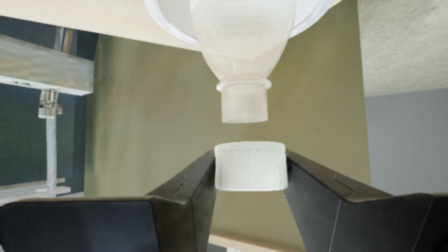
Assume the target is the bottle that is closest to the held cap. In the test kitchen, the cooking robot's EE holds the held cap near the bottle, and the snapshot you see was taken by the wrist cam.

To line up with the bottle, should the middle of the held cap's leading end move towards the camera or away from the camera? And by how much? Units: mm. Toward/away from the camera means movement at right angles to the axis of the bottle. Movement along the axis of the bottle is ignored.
Can't tell exactly from this view: somewhere between 2 mm towards and 20 mm away. I'd look again from closer, or from another side.
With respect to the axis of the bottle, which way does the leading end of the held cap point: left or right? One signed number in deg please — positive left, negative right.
0
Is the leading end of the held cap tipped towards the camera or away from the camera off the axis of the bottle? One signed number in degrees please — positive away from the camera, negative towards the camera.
8
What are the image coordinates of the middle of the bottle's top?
(244, 120)
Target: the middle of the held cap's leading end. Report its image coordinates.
(249, 146)
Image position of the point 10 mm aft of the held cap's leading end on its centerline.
(250, 167)
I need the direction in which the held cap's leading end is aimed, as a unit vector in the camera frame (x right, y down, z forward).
[-0.01, -0.98, 0.21]
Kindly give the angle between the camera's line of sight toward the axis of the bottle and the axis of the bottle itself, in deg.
84
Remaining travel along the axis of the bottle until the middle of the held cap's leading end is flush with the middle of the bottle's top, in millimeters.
13 mm
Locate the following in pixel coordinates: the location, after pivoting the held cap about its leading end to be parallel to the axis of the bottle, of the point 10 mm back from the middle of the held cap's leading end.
(249, 167)
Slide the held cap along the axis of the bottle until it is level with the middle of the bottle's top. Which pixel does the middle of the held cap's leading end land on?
(248, 117)
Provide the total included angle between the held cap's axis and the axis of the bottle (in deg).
8
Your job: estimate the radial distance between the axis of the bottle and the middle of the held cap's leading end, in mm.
14
